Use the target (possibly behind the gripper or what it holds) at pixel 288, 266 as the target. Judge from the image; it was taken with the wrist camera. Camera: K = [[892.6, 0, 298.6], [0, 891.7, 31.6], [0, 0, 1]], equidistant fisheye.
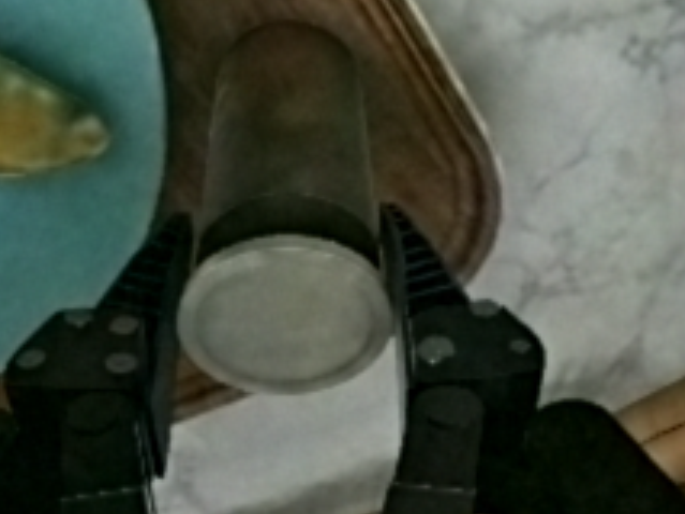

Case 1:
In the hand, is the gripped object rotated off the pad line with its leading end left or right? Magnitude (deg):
Can't tell exactly from this view: probably between 9° left and 21° right. A closer look or another angle would help.
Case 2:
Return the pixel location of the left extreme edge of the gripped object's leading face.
(179, 310)
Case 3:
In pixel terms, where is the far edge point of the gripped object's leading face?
(285, 378)
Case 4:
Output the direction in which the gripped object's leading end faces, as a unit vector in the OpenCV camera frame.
[-0.01, -0.47, 0.88]
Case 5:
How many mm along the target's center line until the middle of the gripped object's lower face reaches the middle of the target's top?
13.3 mm
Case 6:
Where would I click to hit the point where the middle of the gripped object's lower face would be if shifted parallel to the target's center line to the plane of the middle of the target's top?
(285, 268)
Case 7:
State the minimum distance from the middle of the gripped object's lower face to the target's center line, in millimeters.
0.7 mm
